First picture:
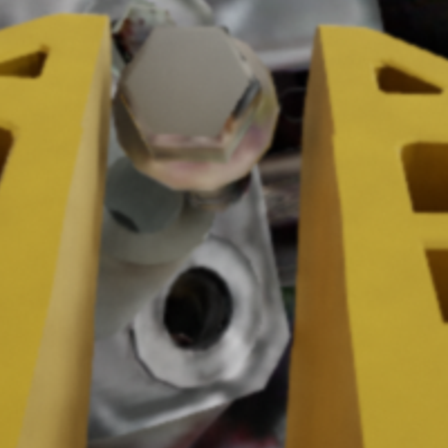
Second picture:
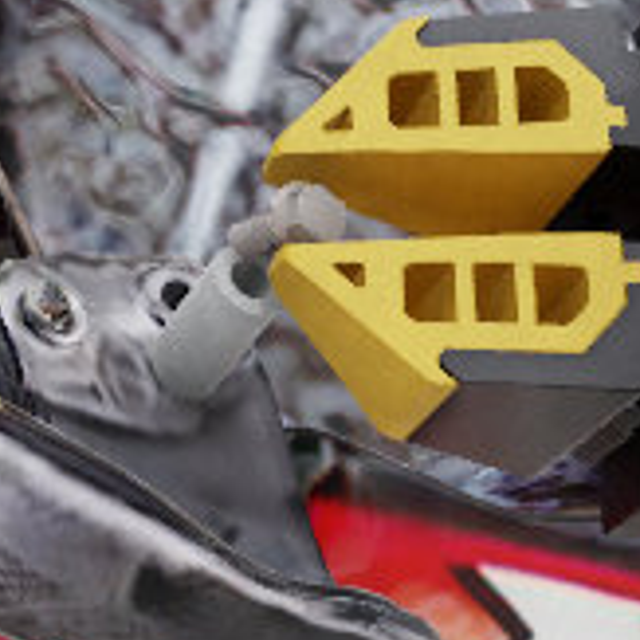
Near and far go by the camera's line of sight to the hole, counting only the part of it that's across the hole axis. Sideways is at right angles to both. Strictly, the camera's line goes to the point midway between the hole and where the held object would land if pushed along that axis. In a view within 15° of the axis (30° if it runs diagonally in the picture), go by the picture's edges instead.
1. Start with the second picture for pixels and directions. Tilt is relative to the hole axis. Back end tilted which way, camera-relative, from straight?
Toward the camera.
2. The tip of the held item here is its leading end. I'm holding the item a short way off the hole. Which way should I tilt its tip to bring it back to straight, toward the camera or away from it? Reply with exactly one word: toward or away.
toward
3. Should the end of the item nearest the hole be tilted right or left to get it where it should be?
right
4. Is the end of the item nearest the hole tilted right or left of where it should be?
left
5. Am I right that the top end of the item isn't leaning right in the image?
No
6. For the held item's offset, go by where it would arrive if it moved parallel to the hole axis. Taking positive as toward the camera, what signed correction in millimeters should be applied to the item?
+4 mm
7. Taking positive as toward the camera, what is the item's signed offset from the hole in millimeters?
-4 mm
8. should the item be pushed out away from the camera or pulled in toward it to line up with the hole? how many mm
pulled in toward the camera, 4 mm
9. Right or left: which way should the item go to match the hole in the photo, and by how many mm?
Right, 5 mm
